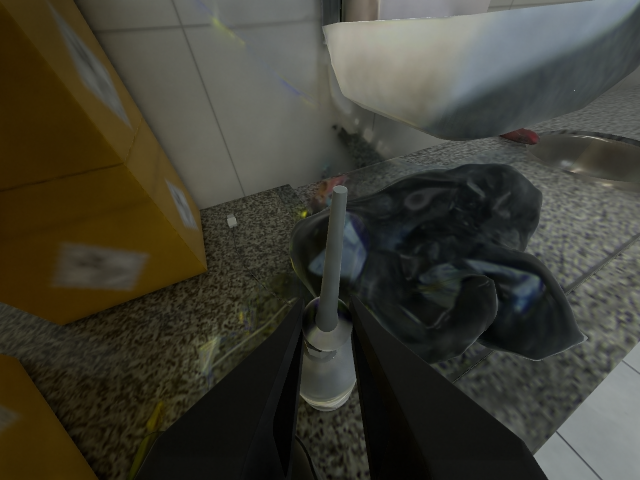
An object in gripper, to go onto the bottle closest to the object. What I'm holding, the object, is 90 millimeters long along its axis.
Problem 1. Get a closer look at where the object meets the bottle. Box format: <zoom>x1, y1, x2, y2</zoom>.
<zoom>250, 180, 440, 370</zoom>
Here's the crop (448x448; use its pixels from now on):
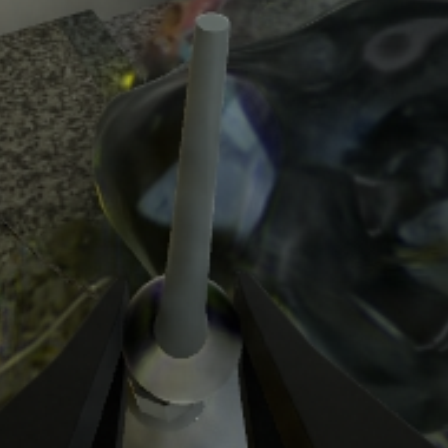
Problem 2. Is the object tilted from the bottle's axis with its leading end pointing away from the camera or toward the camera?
away
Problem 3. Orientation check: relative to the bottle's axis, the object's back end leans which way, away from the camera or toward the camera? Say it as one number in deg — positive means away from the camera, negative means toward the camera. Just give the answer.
-13.8
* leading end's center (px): [182, 344]
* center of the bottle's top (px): [163, 363]
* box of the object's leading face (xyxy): [129, 290, 235, 404]
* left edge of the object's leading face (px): [129, 350]
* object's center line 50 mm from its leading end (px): [179, 302]
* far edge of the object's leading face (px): [176, 290]
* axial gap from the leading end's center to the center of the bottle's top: 11.5 mm
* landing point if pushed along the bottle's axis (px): [183, 361]
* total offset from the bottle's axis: 5.1 mm
